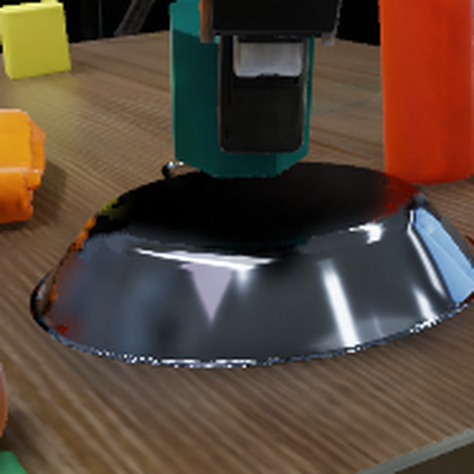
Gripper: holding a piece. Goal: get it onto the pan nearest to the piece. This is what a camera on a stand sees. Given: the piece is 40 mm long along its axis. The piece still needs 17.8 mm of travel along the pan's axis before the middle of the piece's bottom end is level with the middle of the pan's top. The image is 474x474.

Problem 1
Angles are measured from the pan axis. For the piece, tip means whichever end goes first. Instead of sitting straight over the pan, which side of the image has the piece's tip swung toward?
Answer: Left
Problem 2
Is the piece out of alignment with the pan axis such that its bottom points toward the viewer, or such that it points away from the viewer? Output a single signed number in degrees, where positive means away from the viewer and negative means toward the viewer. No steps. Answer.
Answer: 16.1
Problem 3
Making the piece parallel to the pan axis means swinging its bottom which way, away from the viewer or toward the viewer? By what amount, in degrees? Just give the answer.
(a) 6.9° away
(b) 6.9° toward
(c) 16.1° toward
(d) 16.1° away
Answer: c
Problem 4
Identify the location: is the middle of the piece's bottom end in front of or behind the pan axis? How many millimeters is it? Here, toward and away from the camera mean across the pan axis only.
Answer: Hard to tell from this view: probably between 14.0 mm in front and 2.0 mm in front. A closer look or another angle would help.
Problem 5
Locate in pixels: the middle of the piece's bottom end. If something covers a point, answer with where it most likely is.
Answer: (239, 144)
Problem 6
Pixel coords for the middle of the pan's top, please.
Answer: (260, 198)
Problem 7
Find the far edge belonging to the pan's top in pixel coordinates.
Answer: (256, 160)
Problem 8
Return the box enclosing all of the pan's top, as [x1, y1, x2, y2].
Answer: [104, 158, 413, 247]
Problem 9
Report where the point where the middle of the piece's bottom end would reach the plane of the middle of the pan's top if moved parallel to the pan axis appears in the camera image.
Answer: (244, 204)
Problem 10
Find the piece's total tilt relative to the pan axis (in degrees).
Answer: 16.8
